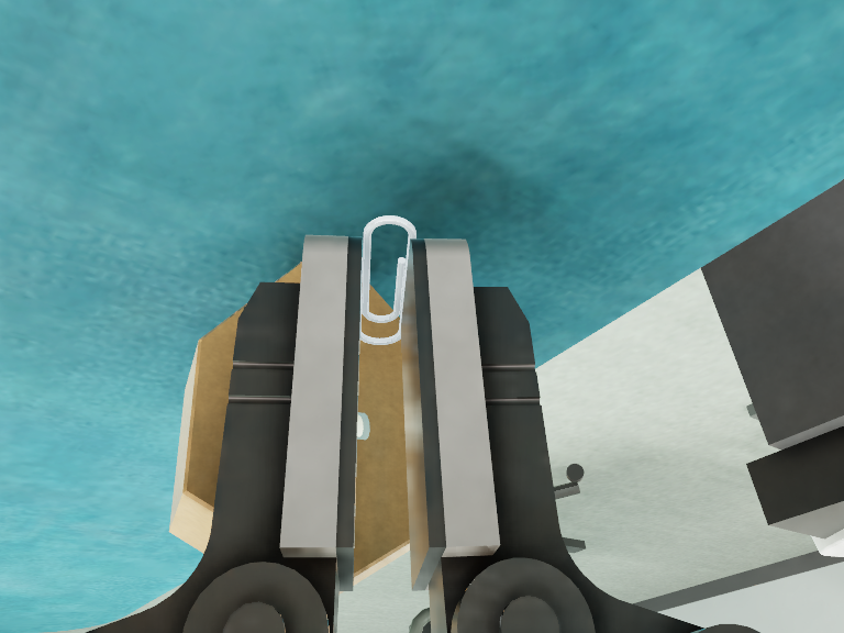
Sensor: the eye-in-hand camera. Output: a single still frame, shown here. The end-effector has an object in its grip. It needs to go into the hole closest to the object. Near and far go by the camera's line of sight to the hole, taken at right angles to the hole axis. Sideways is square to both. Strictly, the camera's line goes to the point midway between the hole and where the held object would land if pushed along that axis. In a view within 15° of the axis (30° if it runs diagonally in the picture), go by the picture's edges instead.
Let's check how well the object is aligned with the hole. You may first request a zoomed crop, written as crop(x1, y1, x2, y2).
crop(270, 210, 580, 520)
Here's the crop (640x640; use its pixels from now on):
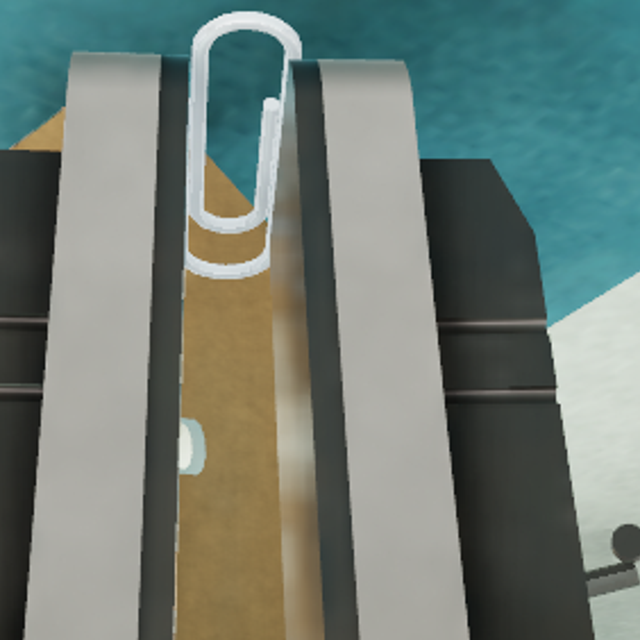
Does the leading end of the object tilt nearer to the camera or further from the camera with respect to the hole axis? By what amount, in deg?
9° further
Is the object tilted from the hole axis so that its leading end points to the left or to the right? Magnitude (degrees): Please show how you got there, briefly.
Leading end at (224, 275)
20 mm back along its center line: (235, 102)
If it were straight, that would be at (332, 109)
The difference has a component of 84.0 px to the left
At about 16.38 px/mm, that's 84.0 / 16.38 = 5.1 mm
Its tail end leans asin(5.1 / 20) = 15° that way, so its leading end points to the right
Final answer: 15° right
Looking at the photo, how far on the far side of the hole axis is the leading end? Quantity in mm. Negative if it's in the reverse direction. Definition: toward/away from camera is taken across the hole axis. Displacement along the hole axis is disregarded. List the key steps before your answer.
Leading end at (224, 275), hole at (131, 440)
Gap along the axis ≈ 23.5 mm
Pushed straight in, it lands at (131, 419)
Its miss has a component of 18.3 px further from the camera
Scale that way ≈ 10.5 px/mm
Offset = 18.3 / 10.5 = 1.7 mm
Final answer: 1.7
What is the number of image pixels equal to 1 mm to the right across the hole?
12.0
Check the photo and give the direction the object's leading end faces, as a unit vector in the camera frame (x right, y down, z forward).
[-0.08, 0.56, 0.83]
